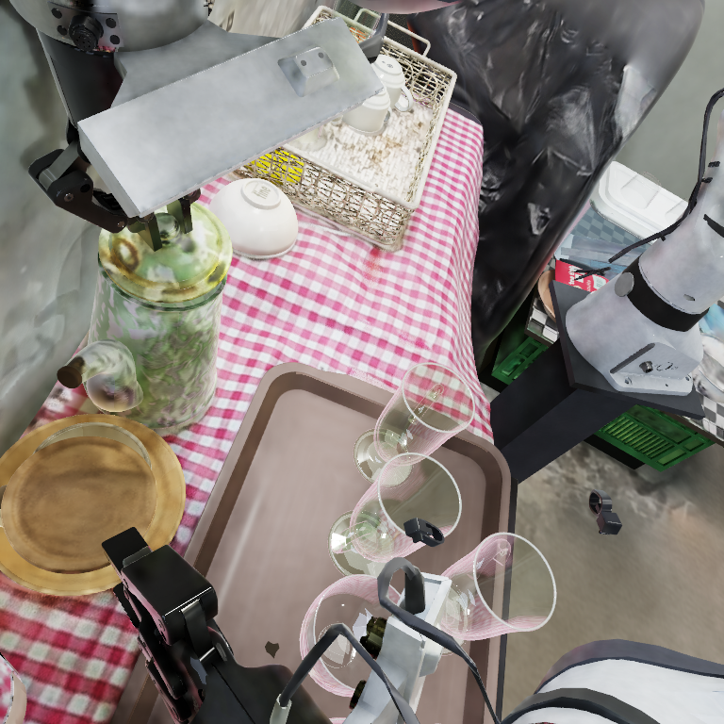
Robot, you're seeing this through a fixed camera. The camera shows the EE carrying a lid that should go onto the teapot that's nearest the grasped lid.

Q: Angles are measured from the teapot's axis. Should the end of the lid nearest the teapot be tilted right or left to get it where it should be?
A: left
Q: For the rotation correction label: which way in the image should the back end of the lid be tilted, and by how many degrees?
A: Right, 8.7°
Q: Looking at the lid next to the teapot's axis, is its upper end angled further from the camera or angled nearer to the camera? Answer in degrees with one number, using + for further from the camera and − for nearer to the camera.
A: -11.3
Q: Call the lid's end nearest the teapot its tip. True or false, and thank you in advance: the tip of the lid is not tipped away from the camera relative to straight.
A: False
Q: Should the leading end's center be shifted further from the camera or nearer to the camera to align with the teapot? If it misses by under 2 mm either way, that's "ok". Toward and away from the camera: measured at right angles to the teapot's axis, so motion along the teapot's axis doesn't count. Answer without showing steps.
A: ok
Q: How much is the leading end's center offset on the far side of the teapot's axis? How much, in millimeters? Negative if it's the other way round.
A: 0
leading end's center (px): (167, 248)
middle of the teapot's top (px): (165, 262)
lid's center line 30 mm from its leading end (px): (163, 225)
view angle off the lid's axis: 33.7°
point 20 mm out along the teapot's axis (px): (167, 244)
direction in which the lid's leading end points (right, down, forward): [-0.21, 0.38, 0.90]
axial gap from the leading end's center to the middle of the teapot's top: 15 mm
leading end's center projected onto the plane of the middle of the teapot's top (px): (165, 262)
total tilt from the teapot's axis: 14.2°
